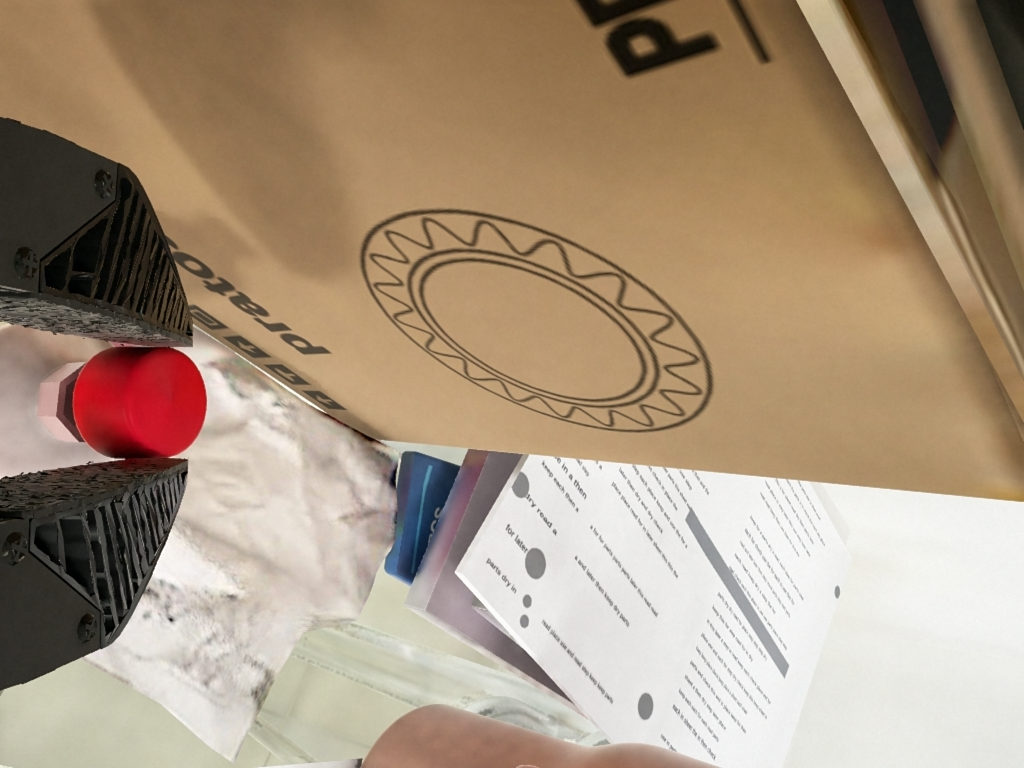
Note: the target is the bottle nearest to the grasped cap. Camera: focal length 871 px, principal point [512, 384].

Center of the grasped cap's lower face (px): [115, 402]
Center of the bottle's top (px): [100, 402]
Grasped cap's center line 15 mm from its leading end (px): [170, 402]
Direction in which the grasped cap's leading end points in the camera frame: [-0.93, 0.01, 0.37]
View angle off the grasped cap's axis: 44°
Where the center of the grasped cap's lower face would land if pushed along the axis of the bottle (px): [102, 402]
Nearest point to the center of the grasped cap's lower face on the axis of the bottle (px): [114, 402]
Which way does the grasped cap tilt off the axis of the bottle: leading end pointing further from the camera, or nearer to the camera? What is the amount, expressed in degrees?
Nearer, 22°
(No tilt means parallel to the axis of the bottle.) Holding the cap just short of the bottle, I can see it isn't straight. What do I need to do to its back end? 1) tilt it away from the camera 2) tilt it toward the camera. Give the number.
2
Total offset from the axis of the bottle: 0.3 mm
